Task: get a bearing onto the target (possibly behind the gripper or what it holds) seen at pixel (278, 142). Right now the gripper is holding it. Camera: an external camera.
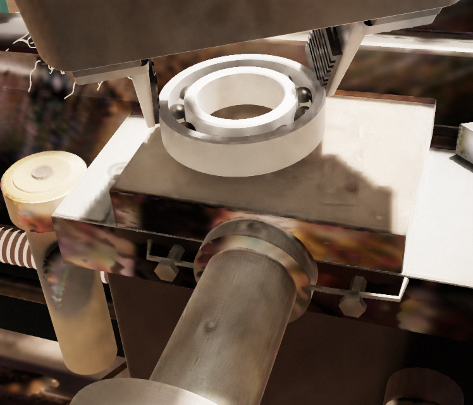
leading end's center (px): x=242, y=128
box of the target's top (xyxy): [106, 75, 437, 236]
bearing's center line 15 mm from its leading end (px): x=240, y=98
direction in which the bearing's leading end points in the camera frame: [0.12, 0.77, 0.63]
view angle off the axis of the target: 56°
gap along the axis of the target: 5 mm
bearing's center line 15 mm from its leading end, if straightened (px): x=240, y=98
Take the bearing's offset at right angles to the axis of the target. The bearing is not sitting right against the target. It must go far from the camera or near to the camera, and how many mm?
Near to the camera, by 6 mm.
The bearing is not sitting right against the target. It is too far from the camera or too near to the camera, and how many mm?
Too far from the camera, by 6 mm.
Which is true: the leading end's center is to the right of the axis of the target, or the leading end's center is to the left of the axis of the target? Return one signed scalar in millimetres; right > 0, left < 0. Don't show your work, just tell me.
-15
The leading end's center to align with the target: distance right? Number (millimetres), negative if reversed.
+15
